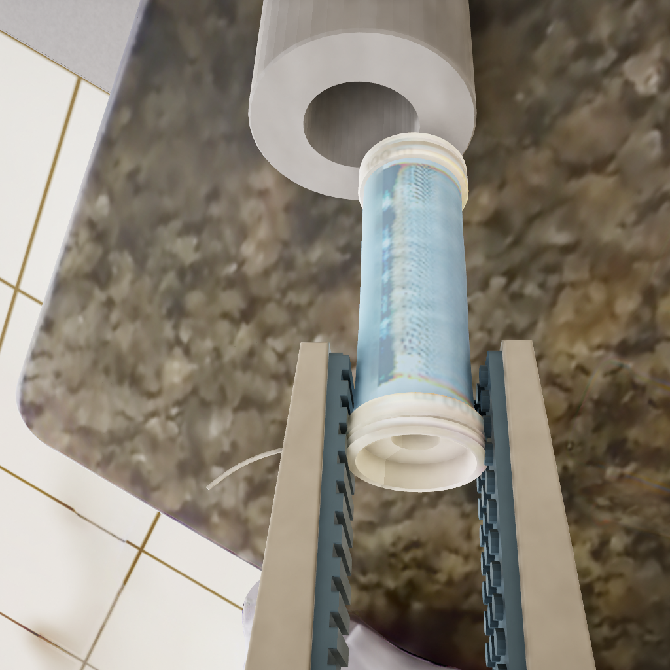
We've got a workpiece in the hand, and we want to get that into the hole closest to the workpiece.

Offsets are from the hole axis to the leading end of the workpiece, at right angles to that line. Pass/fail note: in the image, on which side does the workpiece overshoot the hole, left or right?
Right
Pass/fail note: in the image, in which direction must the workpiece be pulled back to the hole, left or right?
Left
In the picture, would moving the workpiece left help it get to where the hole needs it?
Yes
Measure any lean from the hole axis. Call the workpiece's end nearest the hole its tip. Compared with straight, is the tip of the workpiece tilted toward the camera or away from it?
The tip is tilted 6.6° away from the camera.
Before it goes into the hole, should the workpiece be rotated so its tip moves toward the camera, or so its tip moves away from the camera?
It should be rotated so its tip moves toward the camera.
